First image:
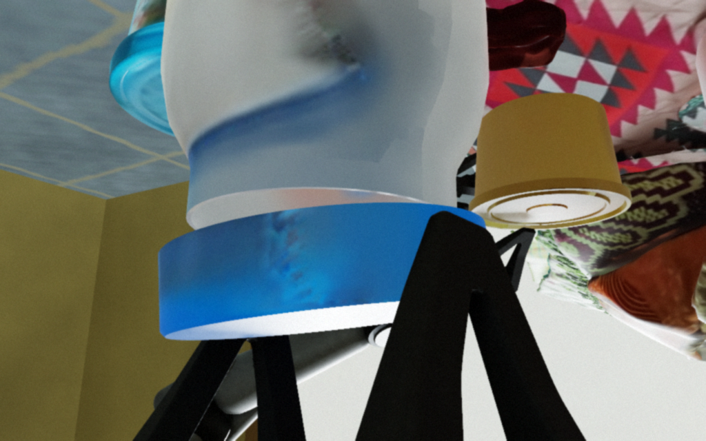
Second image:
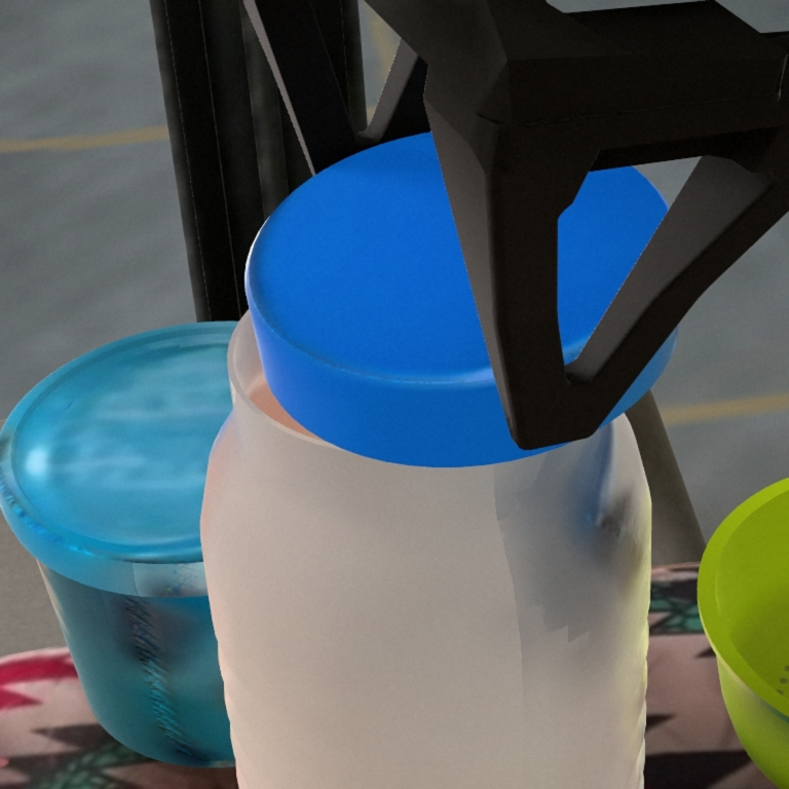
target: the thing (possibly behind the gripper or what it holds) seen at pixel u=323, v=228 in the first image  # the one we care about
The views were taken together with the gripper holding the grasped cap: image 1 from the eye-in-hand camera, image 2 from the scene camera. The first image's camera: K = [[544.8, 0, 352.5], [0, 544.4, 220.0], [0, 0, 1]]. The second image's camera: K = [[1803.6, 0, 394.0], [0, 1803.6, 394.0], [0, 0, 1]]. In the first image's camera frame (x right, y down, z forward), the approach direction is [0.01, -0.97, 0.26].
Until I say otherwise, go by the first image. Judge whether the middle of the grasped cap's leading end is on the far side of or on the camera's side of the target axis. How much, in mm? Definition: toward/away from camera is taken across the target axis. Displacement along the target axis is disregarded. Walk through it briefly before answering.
The first image: leading end at [325, 248], target at [323, 228]
The second image: leading end at [467, 322], target at [414, 341]
Let g be the gap along the axis, d the offset away from the first image's camera, and s the offset to the right in the first image
s ≈ 0.6 mm
In the first image it looks 4.9 mm out along the axis: 0.97 g + 0.24 d = 4.9
In the second image it looks 10.1 mm across the axis (right is positive): -0.85 d - 0.52 s = 10.1
Solving: g = 8.1 mm, d = -12.2 mm
=> Camera's side, 12.2 mm
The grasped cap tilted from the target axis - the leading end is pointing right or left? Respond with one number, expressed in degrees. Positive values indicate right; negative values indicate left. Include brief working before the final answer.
Leading end at [325, 248]
10 mm back along its center line: [329, 288]
If it were straight, that would be at [324, 288]
The difference has a component of 5.0 px right
At about 4.12 px/mm, that's 5.0 / 4.12 = 1.2 mm
Its back end leans asin(1.2 / 10) = 7° that way, so its leading end points left
=> -7
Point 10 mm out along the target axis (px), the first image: [322, 264]
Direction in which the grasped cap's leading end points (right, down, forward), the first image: [-0.11, -0.96, 0.24]
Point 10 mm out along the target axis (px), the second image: [411, 297]
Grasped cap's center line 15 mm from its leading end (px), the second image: [459, 257]
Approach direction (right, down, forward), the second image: [0.06, 0.82, 0.58]
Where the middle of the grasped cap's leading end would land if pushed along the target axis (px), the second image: [469, 358]
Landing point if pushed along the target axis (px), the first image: [325, 217]
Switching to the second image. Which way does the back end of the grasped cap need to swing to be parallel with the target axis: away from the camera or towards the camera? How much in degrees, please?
Away, 6°
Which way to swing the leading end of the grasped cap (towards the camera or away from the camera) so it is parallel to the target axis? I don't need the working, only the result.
Towards
